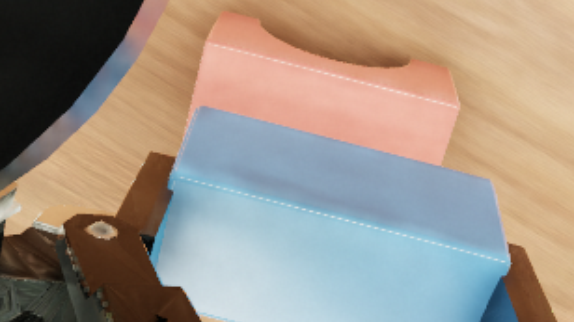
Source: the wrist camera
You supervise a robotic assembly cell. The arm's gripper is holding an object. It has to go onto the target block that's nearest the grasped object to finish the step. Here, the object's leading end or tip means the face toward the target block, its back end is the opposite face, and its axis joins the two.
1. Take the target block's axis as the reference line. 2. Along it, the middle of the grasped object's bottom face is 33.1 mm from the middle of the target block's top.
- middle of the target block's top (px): (317, 130)
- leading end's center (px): (327, 199)
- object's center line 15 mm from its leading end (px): (324, 240)
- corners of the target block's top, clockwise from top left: (205, 39), (462, 103), (426, 217), (179, 155)
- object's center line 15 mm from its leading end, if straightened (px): (326, 232)
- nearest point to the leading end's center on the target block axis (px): (312, 186)

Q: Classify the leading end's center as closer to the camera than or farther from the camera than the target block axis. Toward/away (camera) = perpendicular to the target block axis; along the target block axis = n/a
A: farther

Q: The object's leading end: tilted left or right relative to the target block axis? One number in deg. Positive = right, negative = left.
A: 0.9

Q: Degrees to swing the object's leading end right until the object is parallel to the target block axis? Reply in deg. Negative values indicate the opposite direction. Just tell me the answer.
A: -0.9

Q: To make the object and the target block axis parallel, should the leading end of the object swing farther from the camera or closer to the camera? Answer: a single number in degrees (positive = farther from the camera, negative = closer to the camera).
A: 7.1

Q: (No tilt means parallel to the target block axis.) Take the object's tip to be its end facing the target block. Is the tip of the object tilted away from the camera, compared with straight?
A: No
